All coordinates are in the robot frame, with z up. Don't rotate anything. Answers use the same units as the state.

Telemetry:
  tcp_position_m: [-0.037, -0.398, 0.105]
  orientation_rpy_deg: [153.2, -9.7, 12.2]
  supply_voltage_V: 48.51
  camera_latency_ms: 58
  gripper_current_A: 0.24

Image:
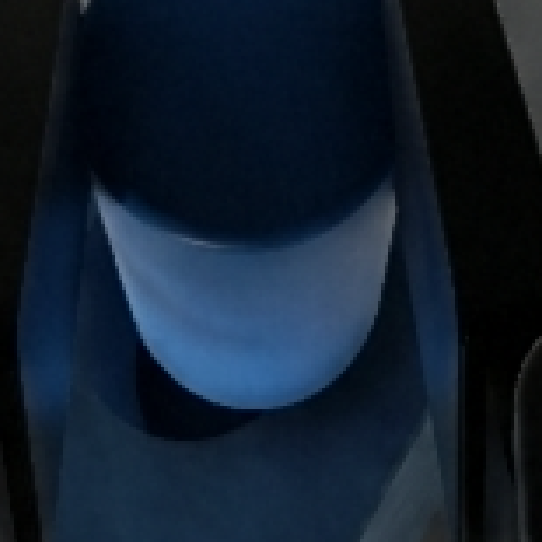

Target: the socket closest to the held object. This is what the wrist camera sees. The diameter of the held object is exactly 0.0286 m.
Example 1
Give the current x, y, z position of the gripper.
[-0.037, -0.398, 0.105]
